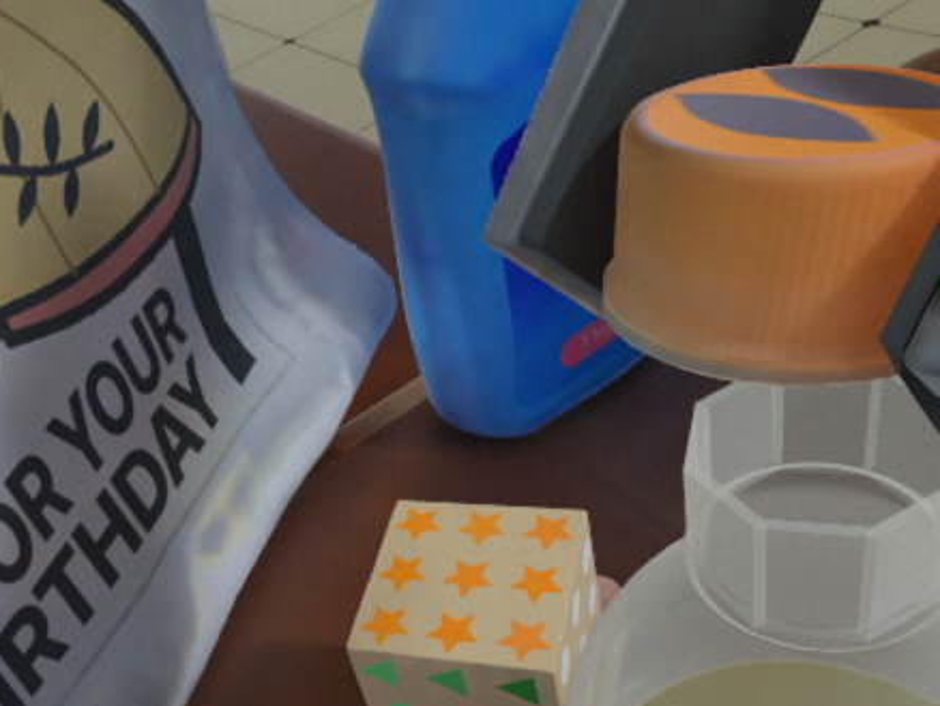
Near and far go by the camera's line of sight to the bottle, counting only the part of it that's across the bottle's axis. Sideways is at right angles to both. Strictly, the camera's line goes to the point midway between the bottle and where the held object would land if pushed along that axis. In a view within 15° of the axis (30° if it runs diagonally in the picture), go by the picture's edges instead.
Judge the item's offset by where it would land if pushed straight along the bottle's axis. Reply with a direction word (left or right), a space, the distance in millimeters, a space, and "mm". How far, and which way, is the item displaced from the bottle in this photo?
left 4.3 mm
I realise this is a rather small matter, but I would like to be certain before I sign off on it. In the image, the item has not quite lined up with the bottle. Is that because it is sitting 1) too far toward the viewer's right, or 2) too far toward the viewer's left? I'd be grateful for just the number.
2
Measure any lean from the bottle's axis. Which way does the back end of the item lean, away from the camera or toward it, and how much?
Away from the camera, 10.9 degrees.
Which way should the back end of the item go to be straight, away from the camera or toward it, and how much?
Toward the camera, 10.9 degrees.
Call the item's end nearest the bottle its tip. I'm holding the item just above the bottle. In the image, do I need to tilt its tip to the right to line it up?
Yes
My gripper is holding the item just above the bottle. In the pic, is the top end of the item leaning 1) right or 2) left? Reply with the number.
1
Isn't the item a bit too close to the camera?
No
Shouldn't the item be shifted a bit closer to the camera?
Yes
